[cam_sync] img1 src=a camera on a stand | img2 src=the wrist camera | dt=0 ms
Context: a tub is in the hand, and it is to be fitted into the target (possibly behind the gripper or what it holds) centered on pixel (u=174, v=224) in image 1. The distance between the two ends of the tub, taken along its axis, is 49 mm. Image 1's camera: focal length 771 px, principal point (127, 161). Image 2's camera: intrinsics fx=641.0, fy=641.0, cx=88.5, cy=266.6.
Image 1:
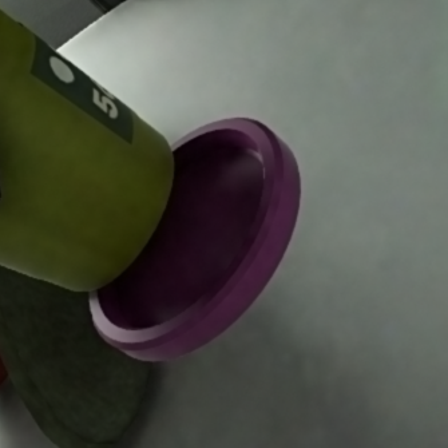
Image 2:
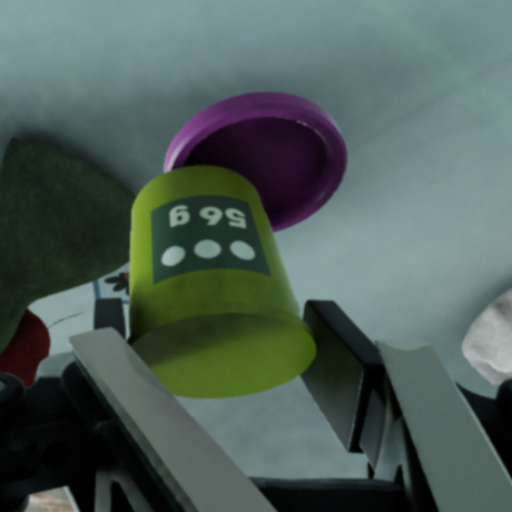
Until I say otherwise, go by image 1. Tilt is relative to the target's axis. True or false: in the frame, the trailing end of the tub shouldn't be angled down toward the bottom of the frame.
True
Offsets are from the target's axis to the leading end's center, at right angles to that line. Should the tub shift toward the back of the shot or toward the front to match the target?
Toward the front
